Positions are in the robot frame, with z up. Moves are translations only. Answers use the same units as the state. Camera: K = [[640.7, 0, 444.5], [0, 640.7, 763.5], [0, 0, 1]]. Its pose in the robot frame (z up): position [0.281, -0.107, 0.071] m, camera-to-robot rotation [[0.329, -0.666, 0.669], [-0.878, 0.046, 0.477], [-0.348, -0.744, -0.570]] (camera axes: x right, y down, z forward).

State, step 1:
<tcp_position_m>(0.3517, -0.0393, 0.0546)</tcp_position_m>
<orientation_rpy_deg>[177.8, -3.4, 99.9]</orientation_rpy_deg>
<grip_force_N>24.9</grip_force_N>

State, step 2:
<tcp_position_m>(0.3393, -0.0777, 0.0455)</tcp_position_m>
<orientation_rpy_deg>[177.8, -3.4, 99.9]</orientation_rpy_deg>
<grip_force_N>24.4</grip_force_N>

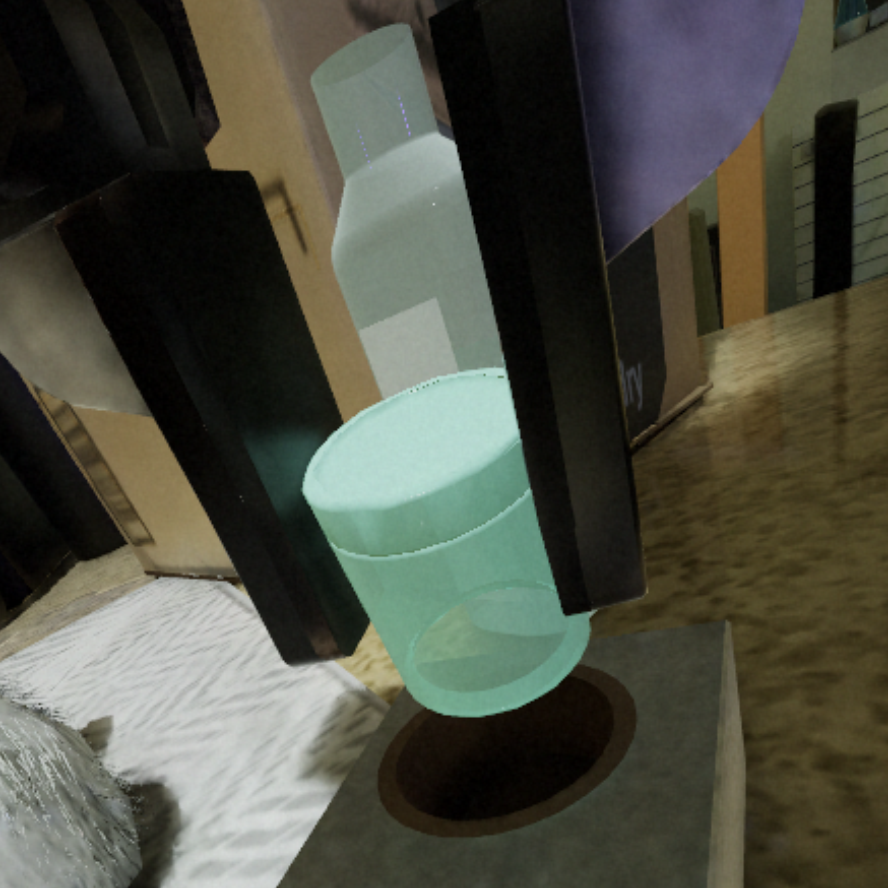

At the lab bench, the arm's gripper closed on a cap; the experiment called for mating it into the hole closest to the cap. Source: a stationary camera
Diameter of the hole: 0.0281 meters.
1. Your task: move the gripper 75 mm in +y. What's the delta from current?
(0.0000, 0.0750, 0.0000)
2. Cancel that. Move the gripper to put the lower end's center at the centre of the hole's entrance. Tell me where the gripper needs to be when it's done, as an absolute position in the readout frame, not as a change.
(0.3360, -0.0758, 0.0342)
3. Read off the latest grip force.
24.4 N
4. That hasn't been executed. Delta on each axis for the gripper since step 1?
(-0.0124, -0.0384, -0.0091)
